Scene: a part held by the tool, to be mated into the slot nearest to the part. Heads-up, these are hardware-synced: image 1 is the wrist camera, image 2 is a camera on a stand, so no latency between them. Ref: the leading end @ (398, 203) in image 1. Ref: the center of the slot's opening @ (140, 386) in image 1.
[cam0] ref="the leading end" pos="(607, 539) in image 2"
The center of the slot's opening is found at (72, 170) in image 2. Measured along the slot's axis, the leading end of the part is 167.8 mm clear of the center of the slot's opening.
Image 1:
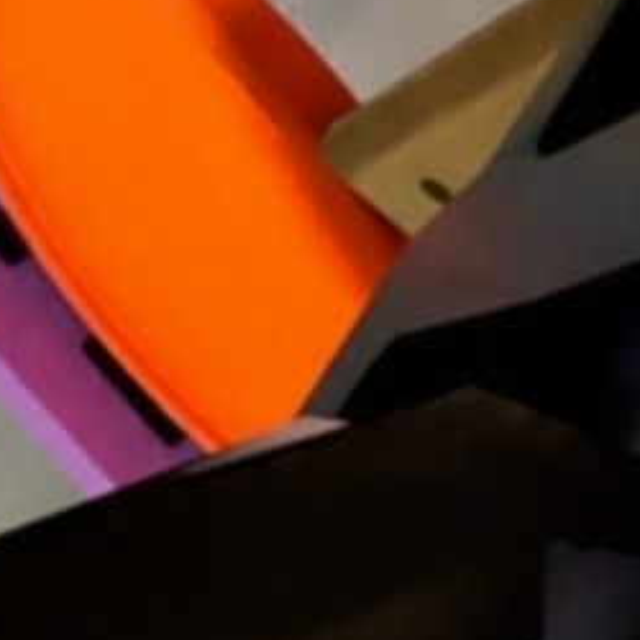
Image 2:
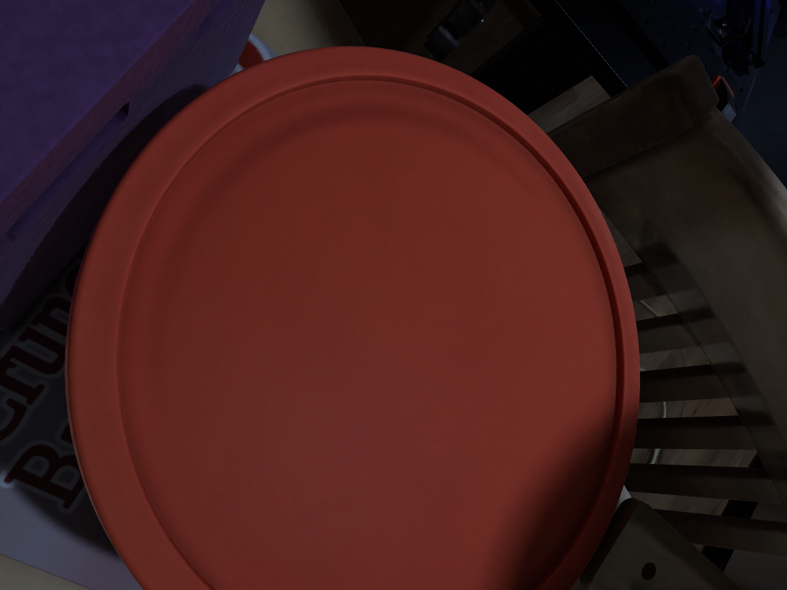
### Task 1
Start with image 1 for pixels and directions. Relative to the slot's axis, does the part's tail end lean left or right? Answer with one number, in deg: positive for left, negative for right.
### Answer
-2
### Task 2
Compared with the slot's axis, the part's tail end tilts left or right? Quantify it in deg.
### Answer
Right, 2°
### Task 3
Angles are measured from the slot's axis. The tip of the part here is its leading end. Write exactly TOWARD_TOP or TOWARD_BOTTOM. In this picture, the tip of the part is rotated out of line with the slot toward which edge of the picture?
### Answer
TOWARD_TOP
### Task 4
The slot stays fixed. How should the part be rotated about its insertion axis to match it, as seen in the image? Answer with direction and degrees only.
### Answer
clockwise 12 degrees
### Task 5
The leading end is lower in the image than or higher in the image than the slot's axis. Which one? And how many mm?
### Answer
Lower, 0.3 mm
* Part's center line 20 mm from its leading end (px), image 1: (453, 175)
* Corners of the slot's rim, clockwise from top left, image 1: (76, 345), (110, 321), (202, 425), (170, 451)
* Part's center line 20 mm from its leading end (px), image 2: (648, 571)
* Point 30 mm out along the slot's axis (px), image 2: (205, 261)
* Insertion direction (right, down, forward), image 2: [-0.75, -0.57, -0.33]
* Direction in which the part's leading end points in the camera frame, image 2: [-0.73, -0.62, -0.27]
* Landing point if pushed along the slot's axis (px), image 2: (71, 171)
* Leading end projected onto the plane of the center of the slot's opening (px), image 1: (141, 387)
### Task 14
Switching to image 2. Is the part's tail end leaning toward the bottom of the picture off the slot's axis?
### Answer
Yes
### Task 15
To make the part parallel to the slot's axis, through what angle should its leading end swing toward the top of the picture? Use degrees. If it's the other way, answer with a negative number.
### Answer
-3
